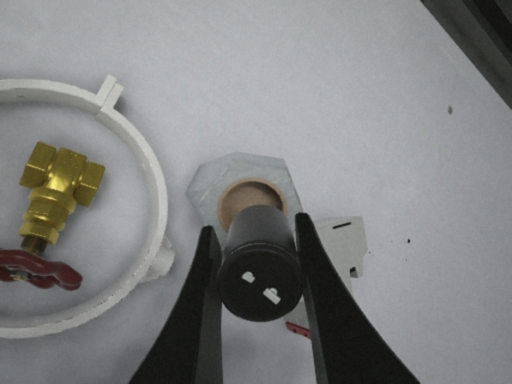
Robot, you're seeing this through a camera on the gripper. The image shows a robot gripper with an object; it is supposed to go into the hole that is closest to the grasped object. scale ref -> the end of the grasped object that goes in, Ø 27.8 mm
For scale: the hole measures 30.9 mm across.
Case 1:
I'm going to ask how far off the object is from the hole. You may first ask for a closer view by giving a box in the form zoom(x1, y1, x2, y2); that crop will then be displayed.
zoom(150, 130, 360, 340)
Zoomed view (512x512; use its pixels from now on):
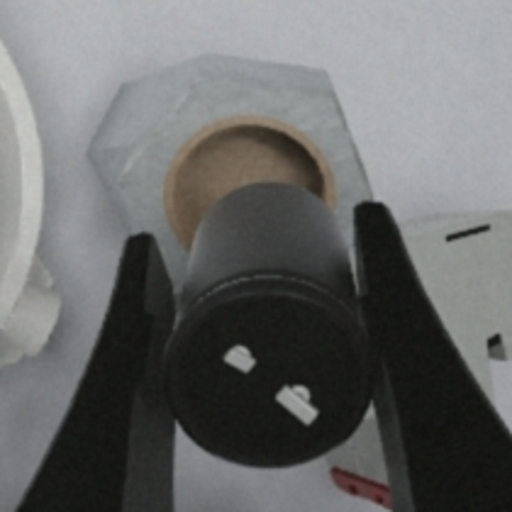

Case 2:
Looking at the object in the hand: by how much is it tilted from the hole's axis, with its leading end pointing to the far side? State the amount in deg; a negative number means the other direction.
0.8

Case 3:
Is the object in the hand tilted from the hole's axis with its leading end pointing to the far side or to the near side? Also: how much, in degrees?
Far side, 0.8°

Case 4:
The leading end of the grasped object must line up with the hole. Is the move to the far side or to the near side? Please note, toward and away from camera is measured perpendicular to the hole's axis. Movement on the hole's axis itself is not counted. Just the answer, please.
Near side

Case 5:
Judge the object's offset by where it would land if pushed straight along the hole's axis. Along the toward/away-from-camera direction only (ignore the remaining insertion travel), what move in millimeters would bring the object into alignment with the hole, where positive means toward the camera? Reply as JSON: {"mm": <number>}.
{"mm": 2.9}

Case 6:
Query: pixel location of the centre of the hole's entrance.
(249, 198)

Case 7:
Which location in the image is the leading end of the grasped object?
(269, 251)

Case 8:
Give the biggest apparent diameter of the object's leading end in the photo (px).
152 px

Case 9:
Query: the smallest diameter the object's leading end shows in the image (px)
139 px

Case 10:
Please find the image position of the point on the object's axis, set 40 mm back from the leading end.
(269, 366)

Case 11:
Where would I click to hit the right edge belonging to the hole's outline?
(326, 202)

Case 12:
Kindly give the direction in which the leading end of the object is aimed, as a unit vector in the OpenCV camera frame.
[0.02, -0.29, 0.96]

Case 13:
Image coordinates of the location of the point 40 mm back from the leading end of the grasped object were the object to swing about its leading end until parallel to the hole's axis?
(268, 370)

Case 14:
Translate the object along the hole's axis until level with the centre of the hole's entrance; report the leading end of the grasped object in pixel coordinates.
(270, 213)
